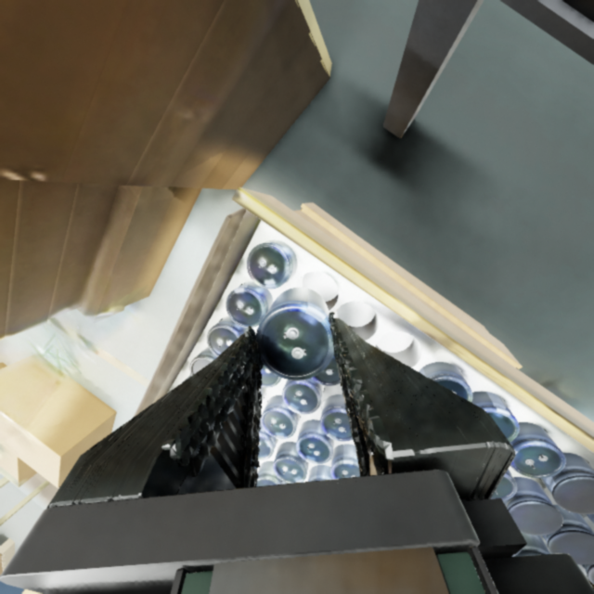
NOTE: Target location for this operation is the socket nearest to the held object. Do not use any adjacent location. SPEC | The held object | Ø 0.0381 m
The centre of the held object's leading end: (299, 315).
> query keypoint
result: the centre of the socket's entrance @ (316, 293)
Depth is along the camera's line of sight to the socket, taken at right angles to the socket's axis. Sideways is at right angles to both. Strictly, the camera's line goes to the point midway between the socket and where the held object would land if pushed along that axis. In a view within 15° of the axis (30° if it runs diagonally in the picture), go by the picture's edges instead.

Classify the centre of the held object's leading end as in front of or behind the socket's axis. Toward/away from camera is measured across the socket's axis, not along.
in front
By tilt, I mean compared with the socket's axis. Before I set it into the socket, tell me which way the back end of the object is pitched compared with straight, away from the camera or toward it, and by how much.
Toward the camera by 11°
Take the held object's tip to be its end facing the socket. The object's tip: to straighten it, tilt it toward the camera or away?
Toward, by 11°.
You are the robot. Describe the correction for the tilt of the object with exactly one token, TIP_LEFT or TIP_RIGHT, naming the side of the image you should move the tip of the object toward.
TIP_RIGHT
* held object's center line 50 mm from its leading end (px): (295, 344)
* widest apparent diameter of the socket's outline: 44 px
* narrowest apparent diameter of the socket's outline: 42 px
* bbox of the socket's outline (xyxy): [294, 271, 338, 313]
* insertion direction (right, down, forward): [0.22, -0.30, 0.93]
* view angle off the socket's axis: 19 degrees
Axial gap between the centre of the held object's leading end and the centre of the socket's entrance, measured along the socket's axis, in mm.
Hard to tell at this size: probably 48 to 71 mm. A closer look would help.
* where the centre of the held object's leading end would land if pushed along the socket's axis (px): (314, 289)
